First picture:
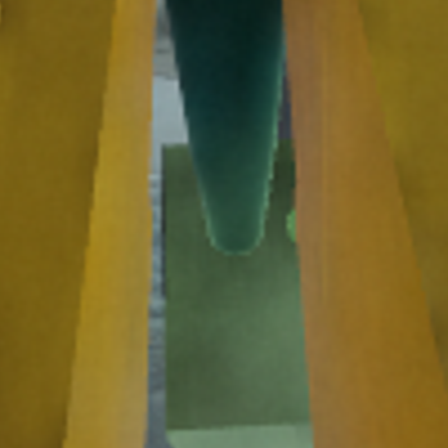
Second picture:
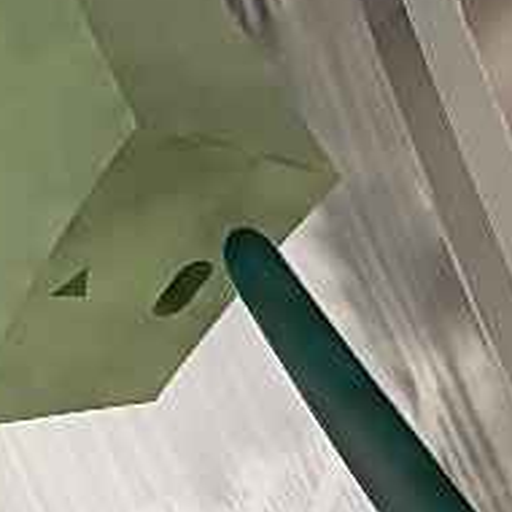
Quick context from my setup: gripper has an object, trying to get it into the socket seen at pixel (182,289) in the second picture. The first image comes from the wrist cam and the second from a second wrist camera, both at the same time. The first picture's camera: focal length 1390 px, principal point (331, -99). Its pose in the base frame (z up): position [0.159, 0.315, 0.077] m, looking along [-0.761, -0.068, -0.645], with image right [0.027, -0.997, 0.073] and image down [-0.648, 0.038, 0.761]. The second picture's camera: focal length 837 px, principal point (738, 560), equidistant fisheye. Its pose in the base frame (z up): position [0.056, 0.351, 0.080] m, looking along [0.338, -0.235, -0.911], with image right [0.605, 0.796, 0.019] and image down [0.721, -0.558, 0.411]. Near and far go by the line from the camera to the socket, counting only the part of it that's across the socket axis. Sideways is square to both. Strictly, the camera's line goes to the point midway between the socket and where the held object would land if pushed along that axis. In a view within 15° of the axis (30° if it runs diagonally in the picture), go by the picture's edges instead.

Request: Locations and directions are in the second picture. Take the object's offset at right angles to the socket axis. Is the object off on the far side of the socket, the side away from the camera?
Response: No

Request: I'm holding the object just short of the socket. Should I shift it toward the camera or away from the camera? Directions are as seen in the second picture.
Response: I should shift it away from the camera.

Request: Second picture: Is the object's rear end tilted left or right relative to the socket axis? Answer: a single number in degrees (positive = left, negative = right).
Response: -1.2

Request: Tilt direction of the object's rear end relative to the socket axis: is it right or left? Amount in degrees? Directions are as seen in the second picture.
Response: Right, 1.2°

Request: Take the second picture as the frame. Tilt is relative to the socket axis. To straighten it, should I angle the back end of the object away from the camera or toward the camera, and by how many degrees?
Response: Toward the camera, 2.7 degrees

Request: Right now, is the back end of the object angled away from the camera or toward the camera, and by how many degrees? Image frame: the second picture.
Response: Away from the camera, 2.7 degrees

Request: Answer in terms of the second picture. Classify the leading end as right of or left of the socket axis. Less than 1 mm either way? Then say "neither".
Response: Right

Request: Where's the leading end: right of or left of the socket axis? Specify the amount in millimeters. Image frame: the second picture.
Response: Right, 6.9 mm
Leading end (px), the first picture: (236, 241)
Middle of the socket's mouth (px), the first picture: (325, 224)
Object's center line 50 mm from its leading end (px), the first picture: (227, 38)
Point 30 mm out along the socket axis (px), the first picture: (339, 136)
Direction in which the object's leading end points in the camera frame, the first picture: [-0.05, 0.50, 0.87]
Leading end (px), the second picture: (234, 235)
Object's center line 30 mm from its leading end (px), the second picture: (412, 492)
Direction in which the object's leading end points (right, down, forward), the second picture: [-0.59, -0.79, -0.17]
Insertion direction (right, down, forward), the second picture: [-0.59, -0.80, -0.12]
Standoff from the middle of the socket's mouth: 2.2 mm
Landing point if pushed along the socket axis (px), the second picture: (225, 219)
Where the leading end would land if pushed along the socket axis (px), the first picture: (236, 246)

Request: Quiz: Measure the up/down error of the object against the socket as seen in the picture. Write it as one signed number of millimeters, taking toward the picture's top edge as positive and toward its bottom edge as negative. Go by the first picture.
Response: -2.4 mm
